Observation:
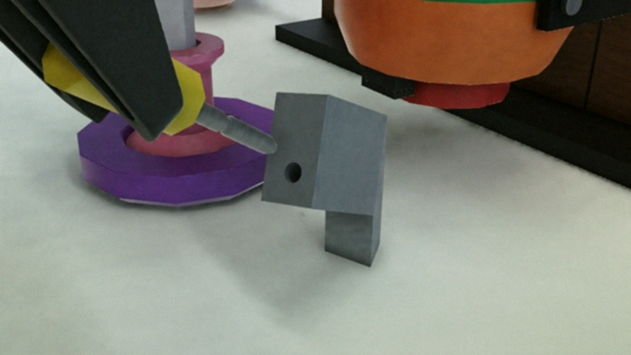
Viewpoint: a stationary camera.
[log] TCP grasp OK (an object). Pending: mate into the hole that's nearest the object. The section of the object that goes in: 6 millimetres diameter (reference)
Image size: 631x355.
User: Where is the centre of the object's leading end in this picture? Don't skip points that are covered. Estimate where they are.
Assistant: (273, 147)
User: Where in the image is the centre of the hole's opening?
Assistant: (293, 172)
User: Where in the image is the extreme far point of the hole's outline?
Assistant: (284, 170)
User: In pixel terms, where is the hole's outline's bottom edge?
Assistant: (291, 182)
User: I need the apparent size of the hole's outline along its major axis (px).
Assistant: 21
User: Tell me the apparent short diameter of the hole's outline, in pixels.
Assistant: 17
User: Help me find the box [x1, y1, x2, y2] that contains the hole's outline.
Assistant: [284, 162, 301, 183]
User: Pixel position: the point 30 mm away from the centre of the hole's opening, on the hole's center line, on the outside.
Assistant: (235, 162)
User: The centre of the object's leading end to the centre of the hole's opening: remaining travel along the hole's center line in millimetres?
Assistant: 17.9 mm
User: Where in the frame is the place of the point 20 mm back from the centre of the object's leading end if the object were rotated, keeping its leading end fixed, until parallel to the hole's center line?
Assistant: (231, 138)
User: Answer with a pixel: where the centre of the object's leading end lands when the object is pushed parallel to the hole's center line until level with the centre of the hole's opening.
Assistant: (305, 154)
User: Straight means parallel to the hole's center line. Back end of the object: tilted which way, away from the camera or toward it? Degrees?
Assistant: Toward the camera, 4.1°
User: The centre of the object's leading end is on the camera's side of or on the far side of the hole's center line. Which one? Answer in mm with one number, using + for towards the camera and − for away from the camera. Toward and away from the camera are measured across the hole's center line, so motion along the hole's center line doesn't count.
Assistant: 3.6
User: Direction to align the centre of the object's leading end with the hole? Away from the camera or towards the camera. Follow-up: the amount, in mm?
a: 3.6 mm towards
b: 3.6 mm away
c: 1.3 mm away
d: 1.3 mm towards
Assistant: b
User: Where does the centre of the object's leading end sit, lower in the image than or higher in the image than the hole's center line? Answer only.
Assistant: Higher
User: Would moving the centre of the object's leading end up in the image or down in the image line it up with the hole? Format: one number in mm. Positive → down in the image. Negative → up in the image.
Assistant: 6.6
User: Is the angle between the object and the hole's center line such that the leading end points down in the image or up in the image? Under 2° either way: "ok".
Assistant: Down
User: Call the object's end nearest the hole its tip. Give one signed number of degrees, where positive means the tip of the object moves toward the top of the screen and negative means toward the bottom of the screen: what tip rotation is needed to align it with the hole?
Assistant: 7.7
